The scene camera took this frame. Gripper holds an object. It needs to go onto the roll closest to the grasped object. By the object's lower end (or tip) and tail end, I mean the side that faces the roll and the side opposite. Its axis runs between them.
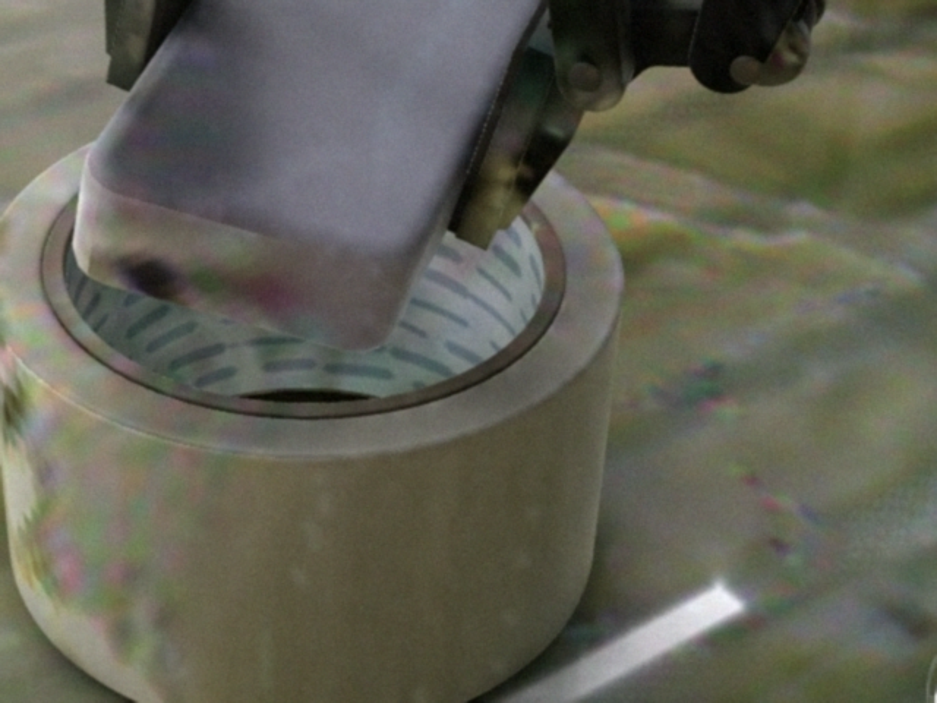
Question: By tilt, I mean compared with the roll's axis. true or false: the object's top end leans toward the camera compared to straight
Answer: true
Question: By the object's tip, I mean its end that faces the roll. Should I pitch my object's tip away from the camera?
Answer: No.
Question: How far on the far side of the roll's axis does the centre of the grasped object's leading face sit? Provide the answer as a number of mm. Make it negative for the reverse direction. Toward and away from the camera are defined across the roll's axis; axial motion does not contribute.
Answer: -1
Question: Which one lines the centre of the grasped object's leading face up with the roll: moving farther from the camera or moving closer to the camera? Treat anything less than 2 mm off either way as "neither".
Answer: neither
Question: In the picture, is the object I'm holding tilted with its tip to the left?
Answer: Yes
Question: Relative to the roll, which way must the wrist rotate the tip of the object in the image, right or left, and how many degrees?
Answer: Right, 9.5 degrees
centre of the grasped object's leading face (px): (306,173)
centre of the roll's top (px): (307,255)
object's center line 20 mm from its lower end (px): (330,83)
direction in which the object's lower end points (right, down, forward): [-0.23, 0.58, 0.78]
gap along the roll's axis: 15 mm
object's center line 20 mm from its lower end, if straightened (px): (307,56)
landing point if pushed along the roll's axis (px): (305,257)
